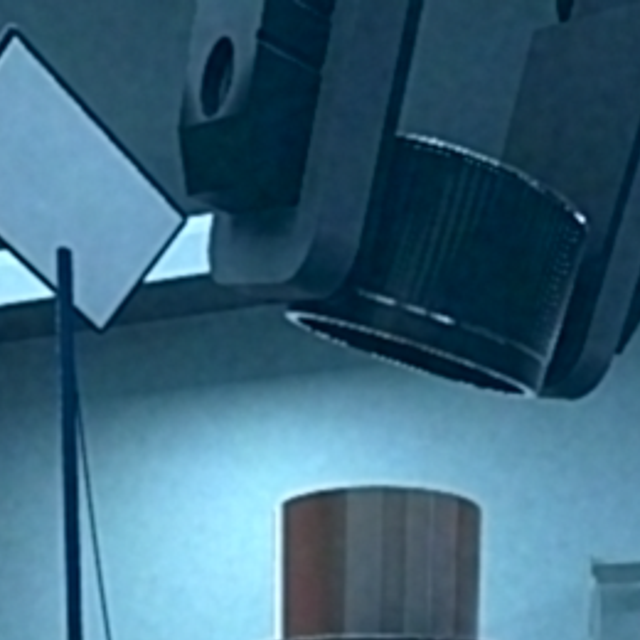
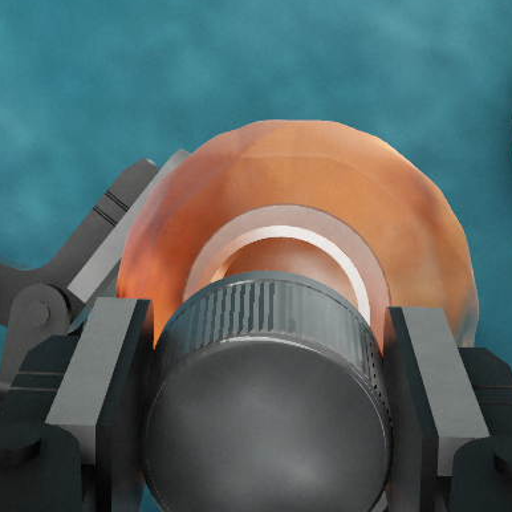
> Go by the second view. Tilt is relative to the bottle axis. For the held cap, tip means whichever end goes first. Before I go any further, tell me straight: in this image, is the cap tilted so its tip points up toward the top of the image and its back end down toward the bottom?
Yes
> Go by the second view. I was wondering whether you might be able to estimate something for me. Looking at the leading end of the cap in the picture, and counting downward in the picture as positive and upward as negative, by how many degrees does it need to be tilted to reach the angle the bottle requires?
+22°
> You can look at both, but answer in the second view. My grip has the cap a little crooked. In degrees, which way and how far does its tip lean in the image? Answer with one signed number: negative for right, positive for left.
2°
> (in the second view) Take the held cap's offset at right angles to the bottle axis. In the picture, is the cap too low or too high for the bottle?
It's too low in the picture.
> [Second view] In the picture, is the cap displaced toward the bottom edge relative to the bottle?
Yes
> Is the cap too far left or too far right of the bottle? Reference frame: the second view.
left
